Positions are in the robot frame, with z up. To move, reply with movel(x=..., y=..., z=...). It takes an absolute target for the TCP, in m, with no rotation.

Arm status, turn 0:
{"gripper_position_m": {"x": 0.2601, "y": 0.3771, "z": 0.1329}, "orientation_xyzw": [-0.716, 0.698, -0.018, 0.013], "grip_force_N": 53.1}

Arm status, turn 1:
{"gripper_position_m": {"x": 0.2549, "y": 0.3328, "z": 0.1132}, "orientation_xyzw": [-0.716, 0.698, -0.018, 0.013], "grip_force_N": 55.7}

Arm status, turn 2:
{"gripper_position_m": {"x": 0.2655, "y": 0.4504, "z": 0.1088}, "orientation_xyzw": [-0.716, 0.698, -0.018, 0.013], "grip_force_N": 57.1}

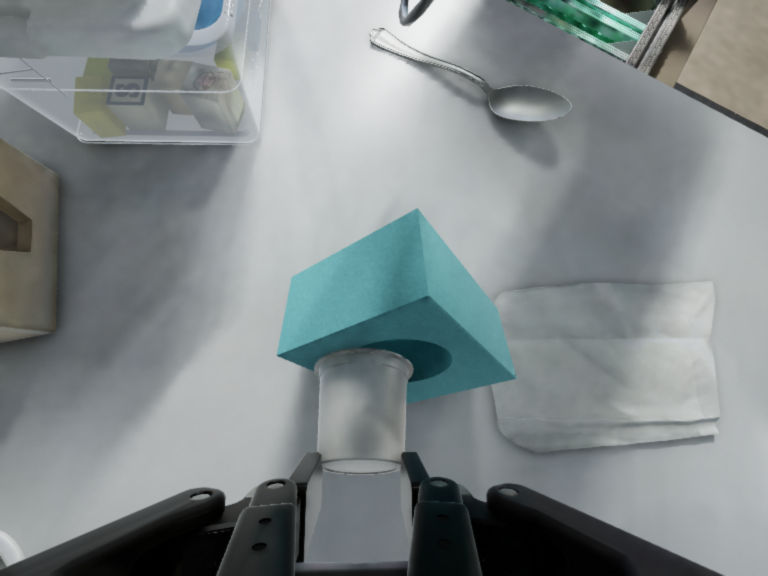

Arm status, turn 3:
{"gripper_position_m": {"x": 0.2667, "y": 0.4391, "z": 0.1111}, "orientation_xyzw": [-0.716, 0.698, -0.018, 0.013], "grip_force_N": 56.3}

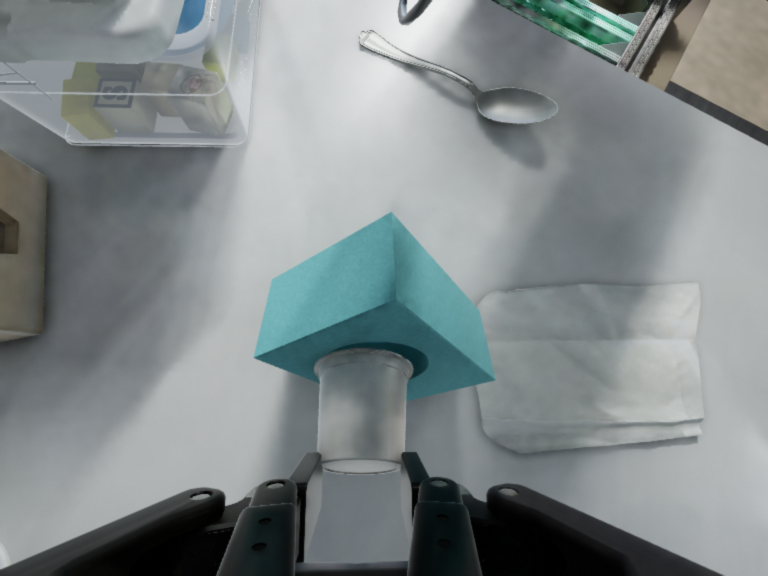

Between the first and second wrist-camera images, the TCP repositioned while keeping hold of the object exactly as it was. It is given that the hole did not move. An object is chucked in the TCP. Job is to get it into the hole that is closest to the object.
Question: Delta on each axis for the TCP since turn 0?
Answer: {"x": 0.0066, "y": 0.0620, "z": -0.0218}

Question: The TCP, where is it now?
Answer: {"x": 0.2667, "y": 0.4391, "z": 0.1111}
